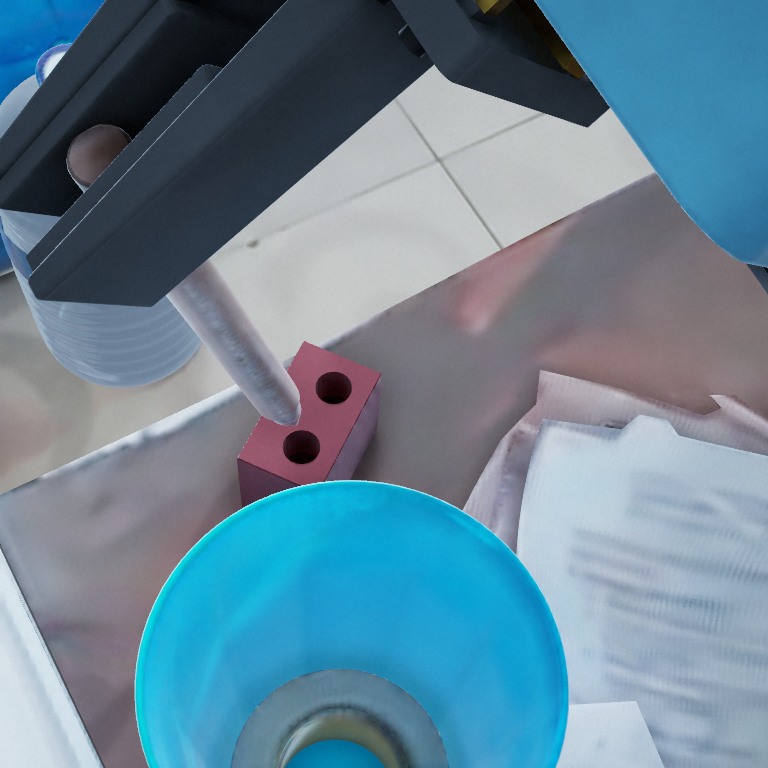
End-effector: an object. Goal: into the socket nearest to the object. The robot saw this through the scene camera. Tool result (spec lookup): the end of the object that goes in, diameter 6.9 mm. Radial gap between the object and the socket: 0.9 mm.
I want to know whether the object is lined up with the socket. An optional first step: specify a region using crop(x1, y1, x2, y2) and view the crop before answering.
crop(210, 360, 360, 510)
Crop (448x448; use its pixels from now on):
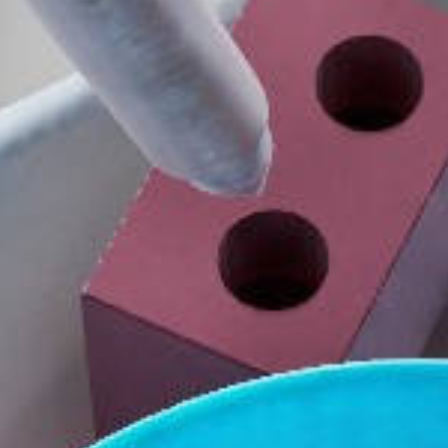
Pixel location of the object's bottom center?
(256,191)
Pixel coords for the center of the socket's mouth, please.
(273,259)
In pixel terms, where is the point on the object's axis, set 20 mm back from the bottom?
(203,118)
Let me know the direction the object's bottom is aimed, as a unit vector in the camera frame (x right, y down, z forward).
[0.14, 0.29, 0.95]
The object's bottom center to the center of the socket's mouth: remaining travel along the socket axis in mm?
9 mm
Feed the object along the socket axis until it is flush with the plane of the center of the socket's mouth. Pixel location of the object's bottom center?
(258,243)
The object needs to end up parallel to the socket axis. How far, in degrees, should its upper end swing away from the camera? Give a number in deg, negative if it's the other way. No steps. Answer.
11.1
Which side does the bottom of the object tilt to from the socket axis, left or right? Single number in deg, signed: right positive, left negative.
10.6
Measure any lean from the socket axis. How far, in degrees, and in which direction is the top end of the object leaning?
10.6° to the left
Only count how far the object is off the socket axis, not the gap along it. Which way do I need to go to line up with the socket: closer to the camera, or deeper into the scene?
Closer to the camera.
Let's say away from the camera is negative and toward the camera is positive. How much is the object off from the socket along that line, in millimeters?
-1 mm
